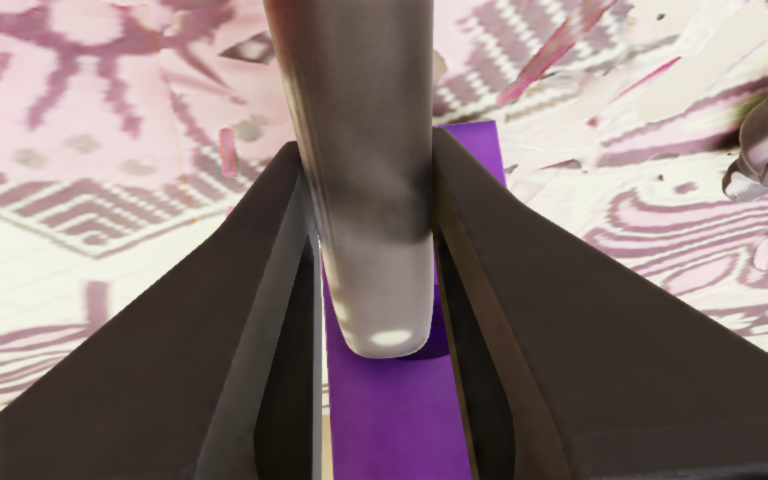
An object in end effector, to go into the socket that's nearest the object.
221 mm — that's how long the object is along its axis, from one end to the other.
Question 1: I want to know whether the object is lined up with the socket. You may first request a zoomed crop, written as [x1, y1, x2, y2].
[190, 40, 500, 350]
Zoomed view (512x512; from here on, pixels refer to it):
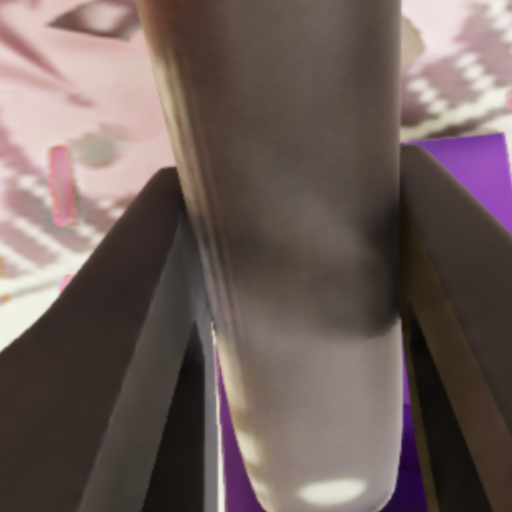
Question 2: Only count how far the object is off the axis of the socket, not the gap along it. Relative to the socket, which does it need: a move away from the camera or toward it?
away
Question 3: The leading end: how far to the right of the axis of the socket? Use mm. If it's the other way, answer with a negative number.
-6.9
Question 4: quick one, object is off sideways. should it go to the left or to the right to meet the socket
to the right
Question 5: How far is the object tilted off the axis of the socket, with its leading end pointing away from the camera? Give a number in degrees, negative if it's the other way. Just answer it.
-1
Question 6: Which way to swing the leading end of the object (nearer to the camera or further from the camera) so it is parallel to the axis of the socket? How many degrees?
1 deg further
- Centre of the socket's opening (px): [377, 465]
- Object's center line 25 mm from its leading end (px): [315, 392]
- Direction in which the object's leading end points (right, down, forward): [0.04, 0.45, 0.89]
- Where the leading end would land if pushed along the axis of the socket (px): [325, 479]
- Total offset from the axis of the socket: 7.1 mm
